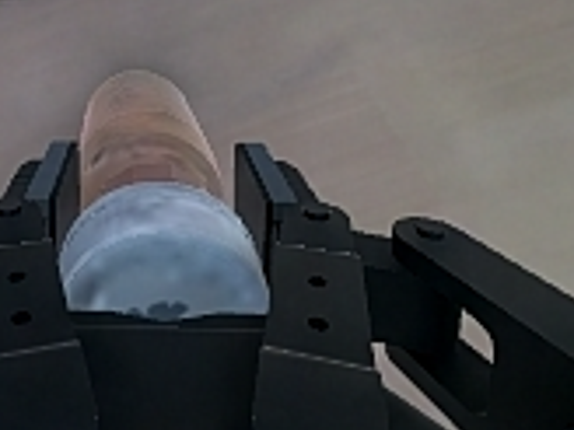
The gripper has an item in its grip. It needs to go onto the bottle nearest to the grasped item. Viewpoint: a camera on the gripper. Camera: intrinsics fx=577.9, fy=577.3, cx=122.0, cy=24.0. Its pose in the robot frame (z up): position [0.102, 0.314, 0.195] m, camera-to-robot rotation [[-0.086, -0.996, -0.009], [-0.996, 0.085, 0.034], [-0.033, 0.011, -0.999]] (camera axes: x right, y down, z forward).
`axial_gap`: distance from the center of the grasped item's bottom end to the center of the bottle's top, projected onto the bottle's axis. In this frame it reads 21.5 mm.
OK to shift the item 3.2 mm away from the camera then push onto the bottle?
Not yet. Tilt the item's rear end 8 degrees towards the camera, pivoting on its leading end. Then make that move, and push it straight on.
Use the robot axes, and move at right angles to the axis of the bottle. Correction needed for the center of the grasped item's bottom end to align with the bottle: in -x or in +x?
-x
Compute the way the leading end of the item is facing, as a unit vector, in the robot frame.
[0.15, 0.00, -0.99]
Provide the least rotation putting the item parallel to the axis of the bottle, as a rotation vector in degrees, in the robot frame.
[0, 8, 0]
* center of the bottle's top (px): (155, 248)
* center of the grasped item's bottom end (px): (158, 275)
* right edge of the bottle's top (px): (228, 245)
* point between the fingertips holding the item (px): (157, 184)
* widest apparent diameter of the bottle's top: 146 px
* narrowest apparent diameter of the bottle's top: 141 px
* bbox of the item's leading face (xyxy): [58, 180, 259, 364]
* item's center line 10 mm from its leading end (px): (160, 306)
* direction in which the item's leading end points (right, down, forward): [0.02, -0.16, 0.99]
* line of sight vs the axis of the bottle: 22 degrees
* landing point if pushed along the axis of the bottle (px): (155, 235)
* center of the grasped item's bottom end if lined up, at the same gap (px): (157, 290)
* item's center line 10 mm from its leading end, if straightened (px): (159, 299)
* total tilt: 8 degrees
